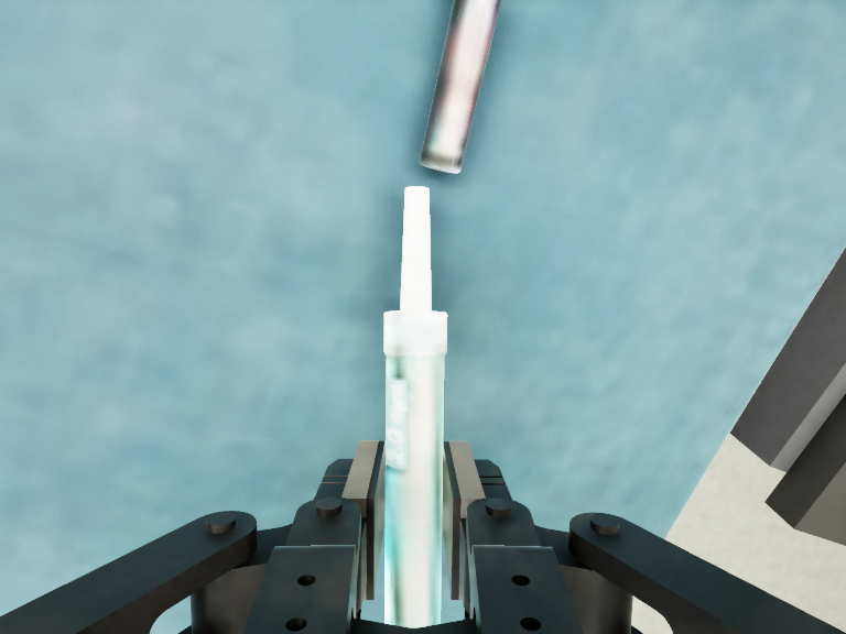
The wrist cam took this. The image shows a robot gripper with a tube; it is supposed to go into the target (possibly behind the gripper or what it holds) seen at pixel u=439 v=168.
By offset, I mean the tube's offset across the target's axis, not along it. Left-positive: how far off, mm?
4.4 mm
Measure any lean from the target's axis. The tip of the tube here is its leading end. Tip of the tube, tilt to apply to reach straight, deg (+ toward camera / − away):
16°
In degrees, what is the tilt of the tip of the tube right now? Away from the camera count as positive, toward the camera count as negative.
+16°
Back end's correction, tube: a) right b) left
b
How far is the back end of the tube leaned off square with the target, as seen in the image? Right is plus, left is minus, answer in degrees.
12°
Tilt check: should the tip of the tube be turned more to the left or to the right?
right
